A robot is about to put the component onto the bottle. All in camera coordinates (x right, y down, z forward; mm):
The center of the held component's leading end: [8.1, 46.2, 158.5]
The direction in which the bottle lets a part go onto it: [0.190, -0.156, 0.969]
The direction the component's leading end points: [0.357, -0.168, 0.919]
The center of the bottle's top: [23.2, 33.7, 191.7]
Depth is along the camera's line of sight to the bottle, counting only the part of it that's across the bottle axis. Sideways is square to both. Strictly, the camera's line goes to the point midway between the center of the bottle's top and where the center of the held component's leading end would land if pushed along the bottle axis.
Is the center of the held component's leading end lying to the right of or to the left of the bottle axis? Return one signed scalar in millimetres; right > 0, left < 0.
-6.3
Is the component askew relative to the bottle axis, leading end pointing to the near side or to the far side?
near side
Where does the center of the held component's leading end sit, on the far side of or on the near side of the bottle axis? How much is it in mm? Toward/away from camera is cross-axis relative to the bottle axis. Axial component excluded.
8.8 mm to the far side
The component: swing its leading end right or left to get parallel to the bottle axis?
left
